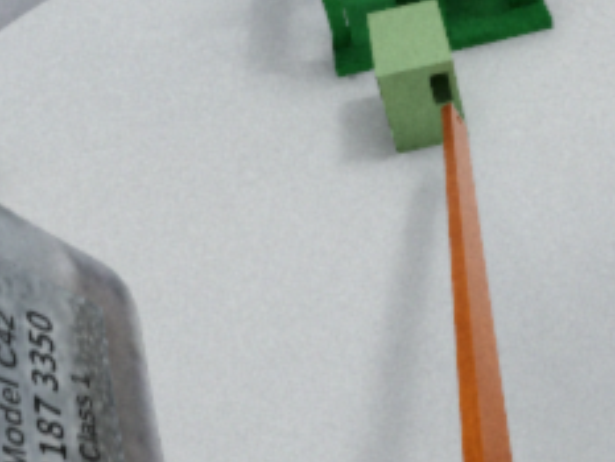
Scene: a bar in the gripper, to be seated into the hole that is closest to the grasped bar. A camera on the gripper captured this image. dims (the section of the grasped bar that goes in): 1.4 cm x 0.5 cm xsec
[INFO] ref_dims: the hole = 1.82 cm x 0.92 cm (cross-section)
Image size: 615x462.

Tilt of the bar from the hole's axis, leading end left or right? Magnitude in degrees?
right, 3°

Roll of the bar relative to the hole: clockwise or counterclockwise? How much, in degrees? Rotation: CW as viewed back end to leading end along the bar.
counterclockwise, 21°

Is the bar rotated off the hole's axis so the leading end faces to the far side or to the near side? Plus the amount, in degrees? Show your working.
If it were straight, the bar would be seen about 40° from end-on
It's seen about 19° from end-on
Its back end leans 40 - 19 = 21° to the near side, so its leading end points to the far side
Final answer: far side, 21°
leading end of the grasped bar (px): (453, 108)
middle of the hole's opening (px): (441, 88)
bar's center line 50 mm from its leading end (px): (456, 146)
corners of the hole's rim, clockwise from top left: (428, 75), (447, 71), (453, 100), (435, 104)
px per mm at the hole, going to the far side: 1.6
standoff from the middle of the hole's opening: 13.8 mm
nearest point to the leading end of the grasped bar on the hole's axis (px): (445, 106)
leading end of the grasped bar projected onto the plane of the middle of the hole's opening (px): (448, 90)
